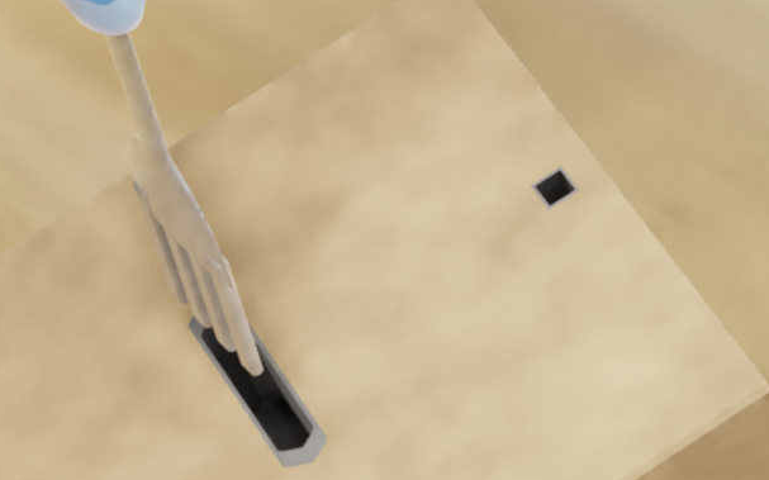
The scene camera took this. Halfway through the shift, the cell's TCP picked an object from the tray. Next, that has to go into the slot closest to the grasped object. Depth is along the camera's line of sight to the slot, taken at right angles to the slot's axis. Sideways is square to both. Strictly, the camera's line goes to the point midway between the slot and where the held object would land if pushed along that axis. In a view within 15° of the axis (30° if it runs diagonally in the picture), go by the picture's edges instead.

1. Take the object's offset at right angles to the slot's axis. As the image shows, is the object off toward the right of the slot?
No

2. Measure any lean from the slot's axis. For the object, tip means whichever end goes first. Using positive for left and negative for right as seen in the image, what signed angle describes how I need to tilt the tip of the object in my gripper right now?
-7°

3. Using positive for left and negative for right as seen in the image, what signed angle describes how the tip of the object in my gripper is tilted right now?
7°

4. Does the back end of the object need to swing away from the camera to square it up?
No

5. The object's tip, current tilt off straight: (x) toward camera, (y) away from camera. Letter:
x

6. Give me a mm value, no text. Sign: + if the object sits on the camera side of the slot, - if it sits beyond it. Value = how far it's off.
-2.4

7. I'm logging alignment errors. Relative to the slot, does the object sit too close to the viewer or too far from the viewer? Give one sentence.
It sits too far from the viewer.

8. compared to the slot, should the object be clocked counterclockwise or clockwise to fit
clockwise
